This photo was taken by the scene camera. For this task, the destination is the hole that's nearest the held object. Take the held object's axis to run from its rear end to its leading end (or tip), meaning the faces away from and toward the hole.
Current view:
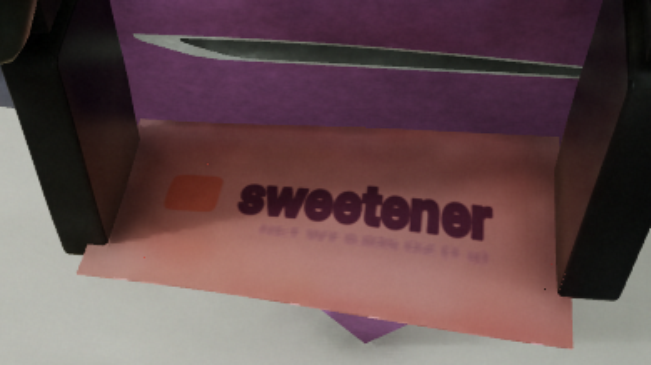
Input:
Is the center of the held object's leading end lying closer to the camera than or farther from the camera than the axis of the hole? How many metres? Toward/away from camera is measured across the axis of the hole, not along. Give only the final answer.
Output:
Closer, 0.0019 m

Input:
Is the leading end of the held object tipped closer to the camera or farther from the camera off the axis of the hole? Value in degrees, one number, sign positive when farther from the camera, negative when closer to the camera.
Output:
+9

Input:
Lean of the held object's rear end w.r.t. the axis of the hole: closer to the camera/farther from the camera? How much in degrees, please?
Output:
Closer, 9°

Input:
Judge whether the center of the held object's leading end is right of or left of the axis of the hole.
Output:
Left

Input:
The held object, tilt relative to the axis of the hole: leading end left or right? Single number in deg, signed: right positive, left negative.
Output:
-1
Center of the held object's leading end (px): (338, 124)
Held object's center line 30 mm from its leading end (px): (313, 287)
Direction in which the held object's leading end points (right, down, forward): [0.24, -0.82, 0.53]
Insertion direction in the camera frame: [0.24, -0.89, 0.38]
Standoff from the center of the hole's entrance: 0.0150 m
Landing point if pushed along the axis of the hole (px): (353, 45)
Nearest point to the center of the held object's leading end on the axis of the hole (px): (366, 135)
